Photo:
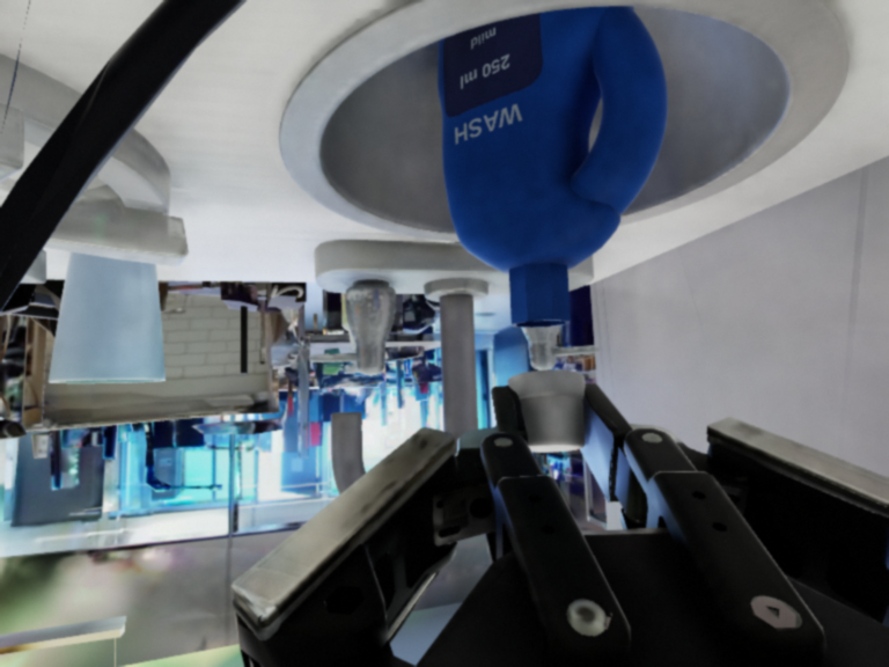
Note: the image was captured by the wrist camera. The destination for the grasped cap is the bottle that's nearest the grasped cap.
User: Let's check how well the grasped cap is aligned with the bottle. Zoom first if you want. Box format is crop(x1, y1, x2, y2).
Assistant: crop(420, 220, 650, 450)
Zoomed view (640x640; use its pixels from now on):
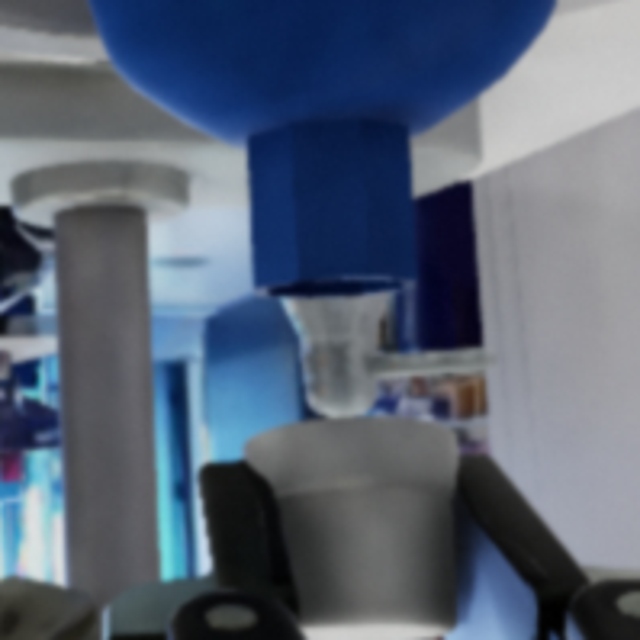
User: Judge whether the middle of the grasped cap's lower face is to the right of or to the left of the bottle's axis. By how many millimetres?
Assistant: 0.4 mm right
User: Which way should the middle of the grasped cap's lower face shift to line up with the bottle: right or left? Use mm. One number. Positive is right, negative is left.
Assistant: -0.4
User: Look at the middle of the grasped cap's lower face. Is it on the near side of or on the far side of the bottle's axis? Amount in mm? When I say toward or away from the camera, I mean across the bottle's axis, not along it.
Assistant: Can't tell exactly from this view: probably between 3.0 mm to the near side and 10.0 mm to the far side. I'd look again from closer, or from another side.
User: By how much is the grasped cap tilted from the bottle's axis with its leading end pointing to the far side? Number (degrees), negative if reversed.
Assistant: 13
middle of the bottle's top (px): (335, 289)
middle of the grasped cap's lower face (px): (347, 442)
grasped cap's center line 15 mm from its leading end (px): (357, 566)
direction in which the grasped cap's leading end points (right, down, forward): [-0.01, -0.94, 0.33]
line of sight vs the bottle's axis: 83°
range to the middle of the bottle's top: 16.7 cm
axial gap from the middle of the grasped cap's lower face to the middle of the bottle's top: 18.1 mm
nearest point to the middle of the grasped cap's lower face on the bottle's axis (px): (344, 441)
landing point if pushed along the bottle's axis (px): (338, 294)
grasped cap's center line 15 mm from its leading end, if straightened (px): (354, 567)
